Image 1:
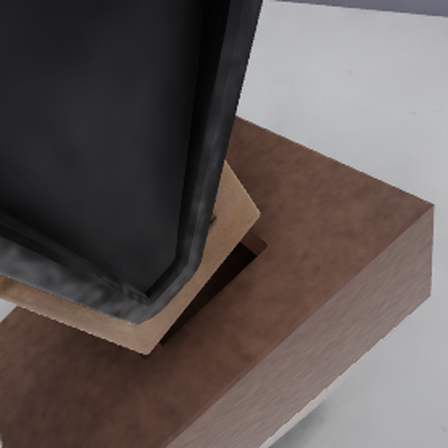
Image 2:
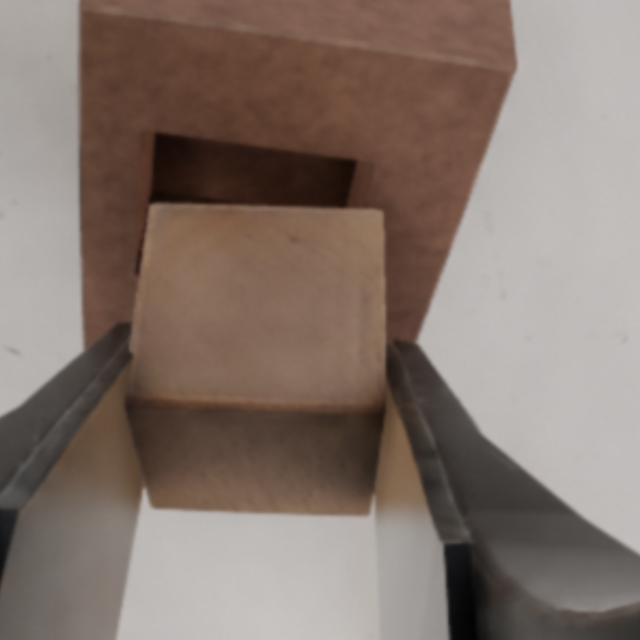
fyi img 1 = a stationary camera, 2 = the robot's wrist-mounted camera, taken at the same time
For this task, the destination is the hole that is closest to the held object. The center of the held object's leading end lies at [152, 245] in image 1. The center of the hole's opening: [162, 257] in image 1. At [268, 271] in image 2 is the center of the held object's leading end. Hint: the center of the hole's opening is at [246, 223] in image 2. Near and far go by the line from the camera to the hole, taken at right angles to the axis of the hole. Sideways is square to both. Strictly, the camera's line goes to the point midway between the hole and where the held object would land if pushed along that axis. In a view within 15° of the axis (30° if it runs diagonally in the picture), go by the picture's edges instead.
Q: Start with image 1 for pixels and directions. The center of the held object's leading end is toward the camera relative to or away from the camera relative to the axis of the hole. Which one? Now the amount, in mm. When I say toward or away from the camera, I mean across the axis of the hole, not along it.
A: Toward, 3.8 mm
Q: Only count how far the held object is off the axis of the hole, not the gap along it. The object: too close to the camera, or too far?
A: Too close
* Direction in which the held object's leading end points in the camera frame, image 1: [0.55, 0.41, 0.73]
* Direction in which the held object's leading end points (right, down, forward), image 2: [0.02, -0.80, 0.60]
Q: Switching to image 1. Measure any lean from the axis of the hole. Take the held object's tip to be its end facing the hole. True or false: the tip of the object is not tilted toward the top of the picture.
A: False
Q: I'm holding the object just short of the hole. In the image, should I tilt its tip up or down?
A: Down
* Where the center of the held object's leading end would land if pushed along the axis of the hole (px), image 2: [273, 224]
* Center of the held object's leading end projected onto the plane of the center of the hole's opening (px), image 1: [173, 265]
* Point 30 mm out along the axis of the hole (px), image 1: [69, 170]
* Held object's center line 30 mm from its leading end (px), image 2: [256, 465]
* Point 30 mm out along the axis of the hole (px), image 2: [225, 398]
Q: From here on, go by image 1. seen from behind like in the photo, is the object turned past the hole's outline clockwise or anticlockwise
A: anticlockwise
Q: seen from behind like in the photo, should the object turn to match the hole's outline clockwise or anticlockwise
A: clockwise
